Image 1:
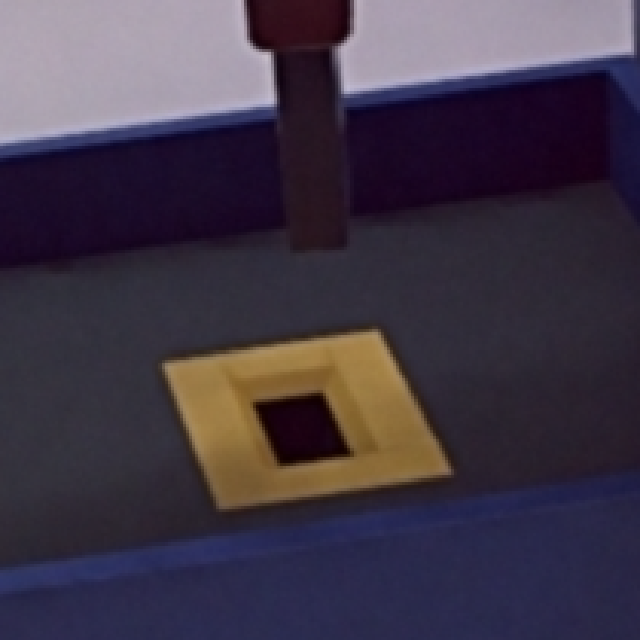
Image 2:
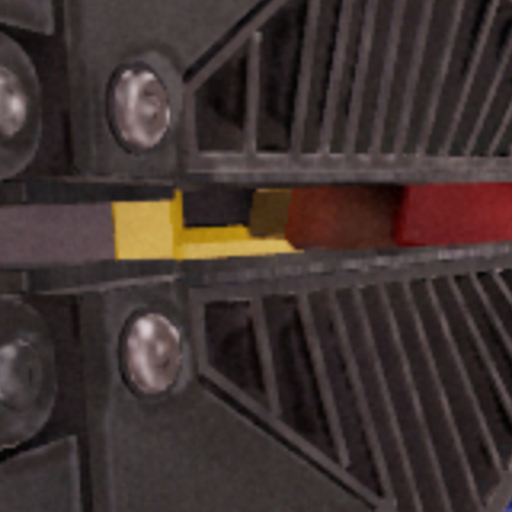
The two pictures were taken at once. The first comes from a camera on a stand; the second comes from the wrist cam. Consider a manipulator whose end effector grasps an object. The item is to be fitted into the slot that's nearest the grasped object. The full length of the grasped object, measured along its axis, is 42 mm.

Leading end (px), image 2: (312, 222)
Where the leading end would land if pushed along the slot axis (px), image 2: (258, 220)
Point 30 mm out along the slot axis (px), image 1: (277, 49)
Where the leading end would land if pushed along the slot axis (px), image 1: (332, 410)
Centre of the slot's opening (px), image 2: (255, 196)
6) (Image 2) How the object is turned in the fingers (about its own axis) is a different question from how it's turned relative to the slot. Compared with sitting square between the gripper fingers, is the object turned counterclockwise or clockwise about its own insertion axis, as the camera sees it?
Clockwise
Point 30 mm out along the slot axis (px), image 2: (362, 197)
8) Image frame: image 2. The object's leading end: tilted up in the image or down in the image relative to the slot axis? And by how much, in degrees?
1° down
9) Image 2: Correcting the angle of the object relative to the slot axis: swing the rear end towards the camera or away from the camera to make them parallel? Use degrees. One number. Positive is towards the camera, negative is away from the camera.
1
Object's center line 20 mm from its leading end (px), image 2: (393, 220)
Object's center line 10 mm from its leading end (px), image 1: (310, 96)
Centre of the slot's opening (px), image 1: (302, 415)
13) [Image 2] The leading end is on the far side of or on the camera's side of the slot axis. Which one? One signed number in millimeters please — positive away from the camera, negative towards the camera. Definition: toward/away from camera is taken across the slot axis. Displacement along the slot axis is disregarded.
0
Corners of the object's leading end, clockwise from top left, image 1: (293, 194), (351, 189), (349, 250), (289, 255)
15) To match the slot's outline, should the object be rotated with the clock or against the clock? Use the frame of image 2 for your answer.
against
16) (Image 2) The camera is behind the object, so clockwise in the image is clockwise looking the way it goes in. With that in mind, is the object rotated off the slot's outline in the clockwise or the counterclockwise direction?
It's rotated off in the clockwise direction.
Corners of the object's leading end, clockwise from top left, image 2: (253, 189), (376, 209), (369, 253), (245, 235)
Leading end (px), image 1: (320, 221)
